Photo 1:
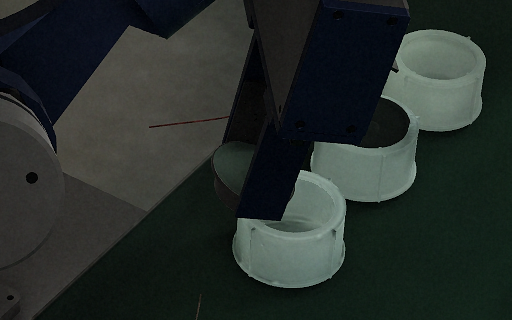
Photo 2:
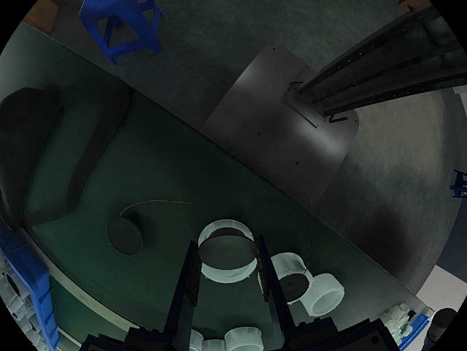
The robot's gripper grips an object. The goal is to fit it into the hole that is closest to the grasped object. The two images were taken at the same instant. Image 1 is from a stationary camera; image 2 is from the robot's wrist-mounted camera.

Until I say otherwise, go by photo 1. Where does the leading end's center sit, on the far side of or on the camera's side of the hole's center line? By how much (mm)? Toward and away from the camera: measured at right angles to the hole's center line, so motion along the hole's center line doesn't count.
Camera's side, 3.4 mm

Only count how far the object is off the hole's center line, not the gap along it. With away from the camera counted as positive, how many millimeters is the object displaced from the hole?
-3.4 mm

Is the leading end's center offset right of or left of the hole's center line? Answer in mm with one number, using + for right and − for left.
-30.1

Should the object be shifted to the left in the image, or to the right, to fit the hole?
It should be shifted to the right.

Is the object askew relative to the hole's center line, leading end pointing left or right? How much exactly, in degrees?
Left, 21°
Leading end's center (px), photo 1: (240, 196)
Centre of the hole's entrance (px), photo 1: (292, 202)
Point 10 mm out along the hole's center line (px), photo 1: (293, 189)
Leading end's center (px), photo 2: (227, 238)
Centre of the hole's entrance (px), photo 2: (227, 261)
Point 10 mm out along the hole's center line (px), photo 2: (228, 267)
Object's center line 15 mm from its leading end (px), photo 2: (227, 250)
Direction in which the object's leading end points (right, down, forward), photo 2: [-0.06, -0.48, 0.88]
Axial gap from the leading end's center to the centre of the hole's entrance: 5.2 mm
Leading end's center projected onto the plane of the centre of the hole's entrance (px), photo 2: (226, 235)
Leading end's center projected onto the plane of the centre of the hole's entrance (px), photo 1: (240, 203)
